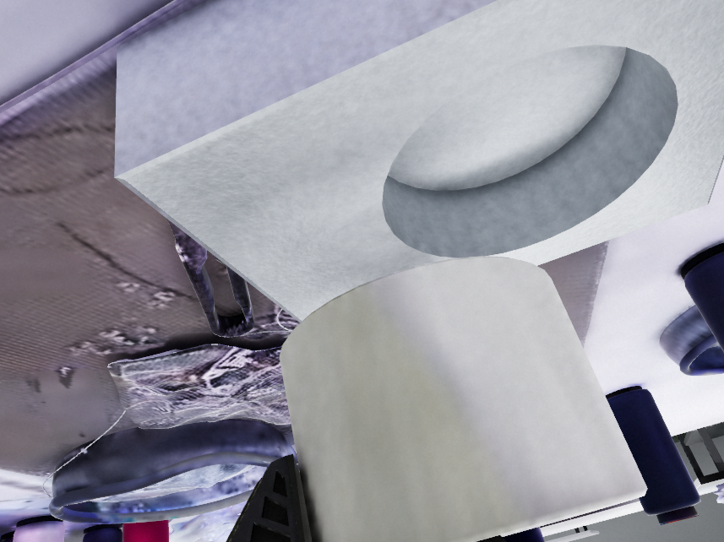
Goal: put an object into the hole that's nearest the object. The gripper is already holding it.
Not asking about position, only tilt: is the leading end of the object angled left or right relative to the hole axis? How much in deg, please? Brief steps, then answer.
Leading end at (416, 329)
30 mm back along its center line: (456, 458)
If it were straight, that would be at (453, 458)
The difference has a component of 1.9 px right
At about 4.78 px/mm, that's 1.9 / 4.78 = 0.4 mm
Its tail end leans asin(0.4 / 30) = 1° that way, so its leading end points left
Answer: Left, 1 deg
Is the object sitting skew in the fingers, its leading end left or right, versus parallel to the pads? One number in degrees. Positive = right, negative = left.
0
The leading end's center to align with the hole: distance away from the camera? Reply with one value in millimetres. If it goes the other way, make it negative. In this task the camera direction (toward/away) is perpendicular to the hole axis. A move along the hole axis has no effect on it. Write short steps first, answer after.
Leading end at (416, 329), hole at (525, 174)
Gap along the axis ≈ 24.3 mm
Pushed straight in, it lands at (392, 245)
Its miss has a component of 18.3 px farther from the camera
Scale that way ≈ 2.28 px/mm
Offset = 18.3 / 2.28 = 8.0 mm
Answer: -8.0
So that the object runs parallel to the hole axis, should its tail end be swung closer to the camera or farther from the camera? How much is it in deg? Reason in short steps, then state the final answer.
If it were straight, the object would be seen about 67° from end-on
It's seen about 69° from end-on
Its tail end leans 69 - 67 = 2° farther from the camera, so its leading end points closer to the camera
Answer: Closer, 2 deg
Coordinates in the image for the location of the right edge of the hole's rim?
(676, 115)
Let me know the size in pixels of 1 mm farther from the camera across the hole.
2.5
